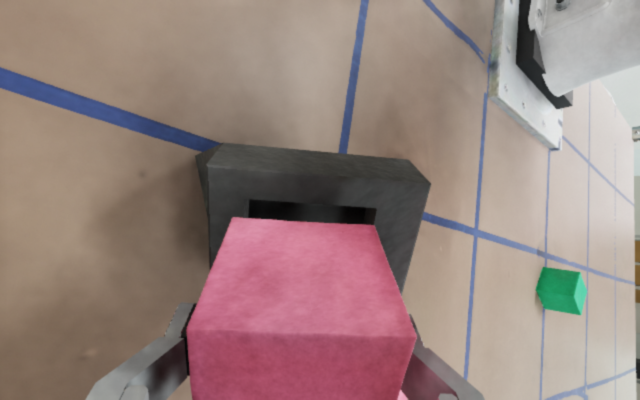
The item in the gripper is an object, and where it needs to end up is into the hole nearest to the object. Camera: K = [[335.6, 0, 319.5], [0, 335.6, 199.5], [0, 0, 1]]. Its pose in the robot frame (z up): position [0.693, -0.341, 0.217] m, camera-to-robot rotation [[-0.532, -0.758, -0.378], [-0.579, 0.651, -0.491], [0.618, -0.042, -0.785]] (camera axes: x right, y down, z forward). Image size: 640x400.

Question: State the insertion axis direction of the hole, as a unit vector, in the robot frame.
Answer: [0.00, -0.69, -0.72]

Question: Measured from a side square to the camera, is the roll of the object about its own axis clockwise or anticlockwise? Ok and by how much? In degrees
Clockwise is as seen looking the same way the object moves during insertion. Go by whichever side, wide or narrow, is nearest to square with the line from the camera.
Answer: 4° clockwise

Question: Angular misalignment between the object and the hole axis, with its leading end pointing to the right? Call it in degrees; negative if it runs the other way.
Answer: 0

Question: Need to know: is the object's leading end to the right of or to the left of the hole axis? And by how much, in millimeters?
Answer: 2.9 mm left

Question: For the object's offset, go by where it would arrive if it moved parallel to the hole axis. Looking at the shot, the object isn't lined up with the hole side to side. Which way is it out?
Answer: Left

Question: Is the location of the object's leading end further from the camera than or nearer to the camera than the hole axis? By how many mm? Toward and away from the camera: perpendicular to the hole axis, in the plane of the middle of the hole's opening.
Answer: 3.8 mm nearer

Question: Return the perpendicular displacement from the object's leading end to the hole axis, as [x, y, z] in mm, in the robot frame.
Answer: [-4.8, -0.2, 0.2]

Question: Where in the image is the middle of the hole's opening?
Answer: [304, 259]

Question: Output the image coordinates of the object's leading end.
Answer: [298, 277]

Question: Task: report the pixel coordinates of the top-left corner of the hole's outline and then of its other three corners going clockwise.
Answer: [241, 197], [376, 208], [356, 311], [240, 305]

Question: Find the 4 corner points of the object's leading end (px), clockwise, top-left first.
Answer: [229, 215], [374, 224], [353, 329], [231, 325]

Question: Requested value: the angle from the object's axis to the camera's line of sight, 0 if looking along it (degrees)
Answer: 39

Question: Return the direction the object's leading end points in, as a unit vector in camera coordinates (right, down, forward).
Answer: [-0.06, -0.43, 0.90]

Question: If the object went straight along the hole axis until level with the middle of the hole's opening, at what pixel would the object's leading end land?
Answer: [298, 253]
